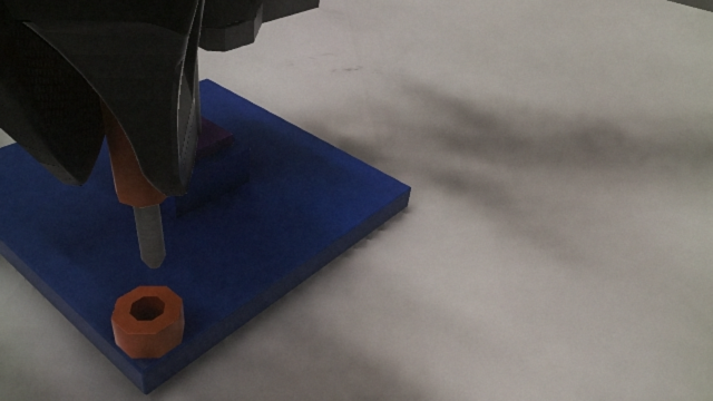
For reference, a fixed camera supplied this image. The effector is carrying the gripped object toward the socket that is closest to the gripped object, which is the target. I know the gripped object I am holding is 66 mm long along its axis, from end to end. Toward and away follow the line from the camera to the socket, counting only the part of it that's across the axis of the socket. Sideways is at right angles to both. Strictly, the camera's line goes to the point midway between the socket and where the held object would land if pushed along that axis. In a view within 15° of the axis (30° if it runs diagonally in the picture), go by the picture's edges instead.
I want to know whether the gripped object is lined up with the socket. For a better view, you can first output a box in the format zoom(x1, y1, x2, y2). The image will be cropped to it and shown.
zoom(70, 180, 260, 370)
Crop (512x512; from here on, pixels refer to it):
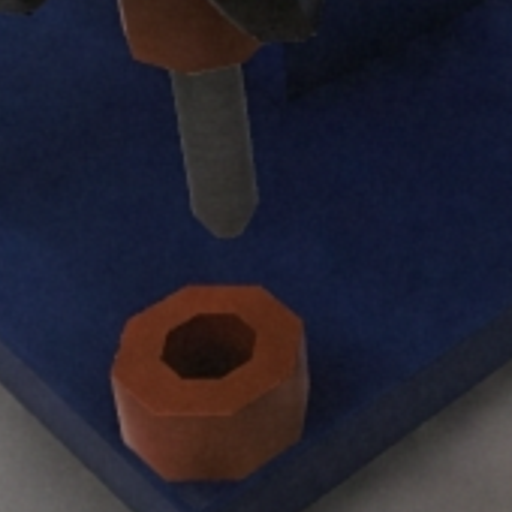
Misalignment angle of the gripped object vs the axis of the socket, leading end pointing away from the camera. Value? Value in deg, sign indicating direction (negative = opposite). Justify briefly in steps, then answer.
Leading end at (228, 229)
30 mm back along its center line: (198, 16)
If it were straight, that would be at (203, 14)
The difference has a component of 1.7 px toward the camera
At about 5.66 px/mm, that's 1.7 / 5.66 = 0.3 mm
Its top leans asin(0.3 / 30) = 1° that way, so its leading end points away from the camera
=> 1
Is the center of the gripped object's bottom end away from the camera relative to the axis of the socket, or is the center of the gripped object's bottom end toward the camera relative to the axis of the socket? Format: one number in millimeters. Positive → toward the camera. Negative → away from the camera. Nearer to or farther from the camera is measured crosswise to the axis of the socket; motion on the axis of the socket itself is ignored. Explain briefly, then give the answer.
Leading end at (228, 229), socket at (209, 345)
Gap along the axis ≈ 13.1 mm
Pushed straight in, it lands at (238, 310)
Its miss has a component of 29.5 px away from the camera
Scale that way ≈ 6.18 px/mm
Offset = 29.5 / 6.18 = 4.8 mm
=> -4.8
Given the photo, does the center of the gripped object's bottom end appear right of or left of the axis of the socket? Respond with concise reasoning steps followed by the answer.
Leading end at (228, 229), socket at (209, 345)
Gap along the axis ≈ 13.1 mm
Pushed straight in, it lands at (238, 310)
Its miss has a component of 33.5 px right
Scale that way ≈ 9.13 px/mm
Offset = 33.5 / 9.13 = 3.7 mm
=> right
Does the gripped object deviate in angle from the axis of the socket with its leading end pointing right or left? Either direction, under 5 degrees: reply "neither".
neither
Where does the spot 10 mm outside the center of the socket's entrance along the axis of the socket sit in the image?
(200, 283)
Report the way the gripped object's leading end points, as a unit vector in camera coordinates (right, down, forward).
[-0.10, 0.79, 0.60]
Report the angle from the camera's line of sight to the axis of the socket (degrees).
44 degrees
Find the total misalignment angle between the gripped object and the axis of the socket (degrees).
1 degree
